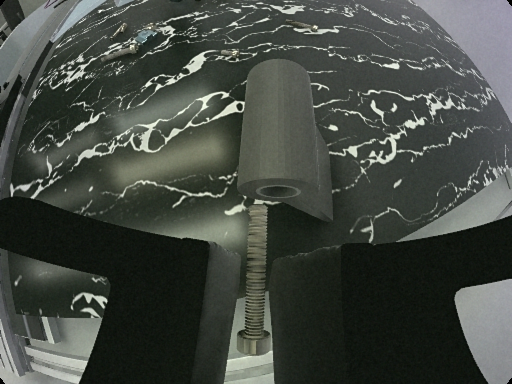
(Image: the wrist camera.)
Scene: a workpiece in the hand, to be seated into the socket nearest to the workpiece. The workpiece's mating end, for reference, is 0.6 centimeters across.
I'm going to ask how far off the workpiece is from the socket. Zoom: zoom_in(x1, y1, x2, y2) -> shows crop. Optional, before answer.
zoom_in(160, 150, 310, 300)
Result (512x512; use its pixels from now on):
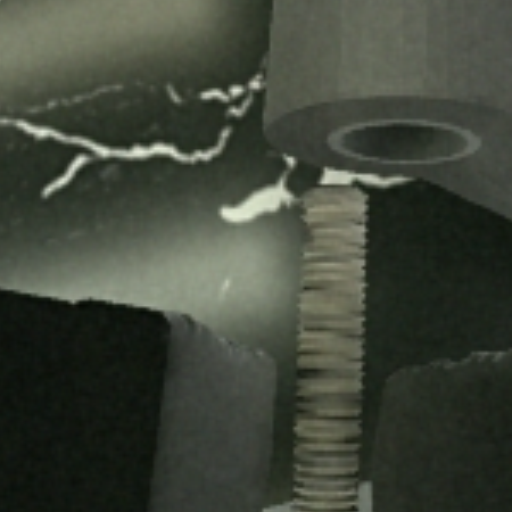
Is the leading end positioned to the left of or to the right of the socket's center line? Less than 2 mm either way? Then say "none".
Left
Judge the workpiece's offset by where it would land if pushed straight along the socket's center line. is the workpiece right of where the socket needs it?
no
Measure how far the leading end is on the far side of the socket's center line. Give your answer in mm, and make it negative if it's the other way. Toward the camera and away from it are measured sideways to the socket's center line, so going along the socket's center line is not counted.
2
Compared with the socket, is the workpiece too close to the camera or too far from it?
Too far
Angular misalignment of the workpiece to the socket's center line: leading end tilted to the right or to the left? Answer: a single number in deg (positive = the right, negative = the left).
-1
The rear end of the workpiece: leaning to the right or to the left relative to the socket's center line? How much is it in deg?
Right, 1 degree
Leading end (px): (335,190)
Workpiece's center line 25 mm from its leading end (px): (326,465)
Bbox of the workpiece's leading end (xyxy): [303, 181, 367, 197]
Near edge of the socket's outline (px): (407,123)
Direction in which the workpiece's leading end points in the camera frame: [0.03, -0.95, 0.31]
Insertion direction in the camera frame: [0.05, -0.96, 0.28]
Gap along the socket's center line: 4 mm
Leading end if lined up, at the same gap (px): (402,187)
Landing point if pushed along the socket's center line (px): (337,147)
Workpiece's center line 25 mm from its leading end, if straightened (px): (321,464)
